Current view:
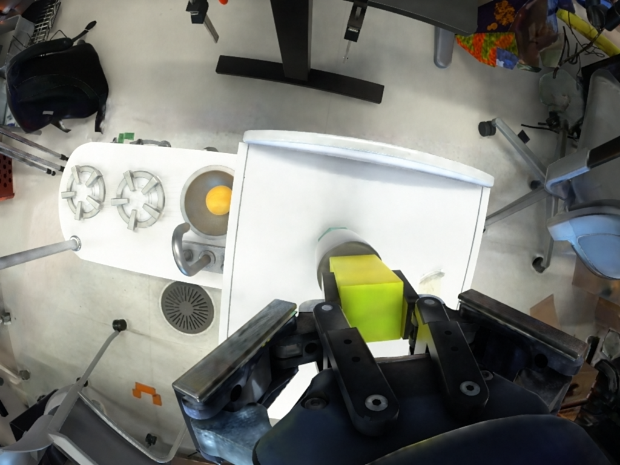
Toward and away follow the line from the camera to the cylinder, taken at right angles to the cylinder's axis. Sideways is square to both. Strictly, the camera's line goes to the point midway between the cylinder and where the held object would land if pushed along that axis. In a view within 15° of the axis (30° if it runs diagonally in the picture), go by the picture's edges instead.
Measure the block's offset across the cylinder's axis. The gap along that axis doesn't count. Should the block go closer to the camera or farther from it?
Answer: Closer
